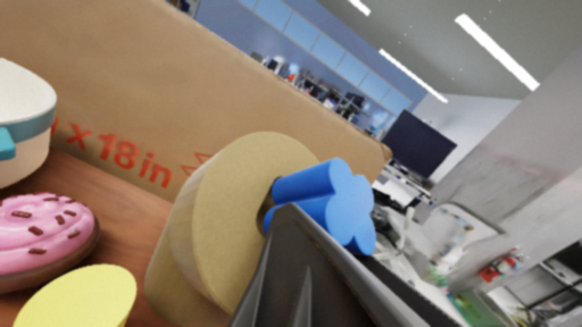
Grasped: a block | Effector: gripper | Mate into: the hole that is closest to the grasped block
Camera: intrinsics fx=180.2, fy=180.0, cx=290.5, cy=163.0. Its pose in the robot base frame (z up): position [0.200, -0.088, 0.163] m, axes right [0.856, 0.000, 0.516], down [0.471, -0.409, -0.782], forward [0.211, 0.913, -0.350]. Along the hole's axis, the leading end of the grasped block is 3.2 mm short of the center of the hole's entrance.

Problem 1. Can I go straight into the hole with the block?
No. Turn the block 14° clockwise, as seen from its tail end. Then slide it straight in.
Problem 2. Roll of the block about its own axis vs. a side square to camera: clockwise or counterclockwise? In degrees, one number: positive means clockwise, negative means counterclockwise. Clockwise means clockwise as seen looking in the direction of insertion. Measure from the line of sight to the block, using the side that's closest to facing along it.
23
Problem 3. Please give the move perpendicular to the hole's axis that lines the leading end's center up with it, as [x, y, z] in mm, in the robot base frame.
[-0.1, -0.2, -0.1]
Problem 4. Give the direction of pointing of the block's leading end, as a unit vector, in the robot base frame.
[-0.28, 0.53, -0.80]
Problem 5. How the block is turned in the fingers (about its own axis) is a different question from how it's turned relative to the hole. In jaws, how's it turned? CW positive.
-5°
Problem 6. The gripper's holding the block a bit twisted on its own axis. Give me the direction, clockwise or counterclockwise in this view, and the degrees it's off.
Counterclockwise, 5°
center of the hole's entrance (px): (288, 213)
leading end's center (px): (292, 213)
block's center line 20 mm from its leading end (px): (318, 209)
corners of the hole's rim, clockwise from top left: (279, 169), (316, 203), (299, 260), (249, 227)
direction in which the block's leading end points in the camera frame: [-0.66, 0.28, 0.70]
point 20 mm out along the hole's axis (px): (314, 211)
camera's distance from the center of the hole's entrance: 11.2 cm
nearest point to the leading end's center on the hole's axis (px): (292, 213)
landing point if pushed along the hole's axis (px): (289, 213)
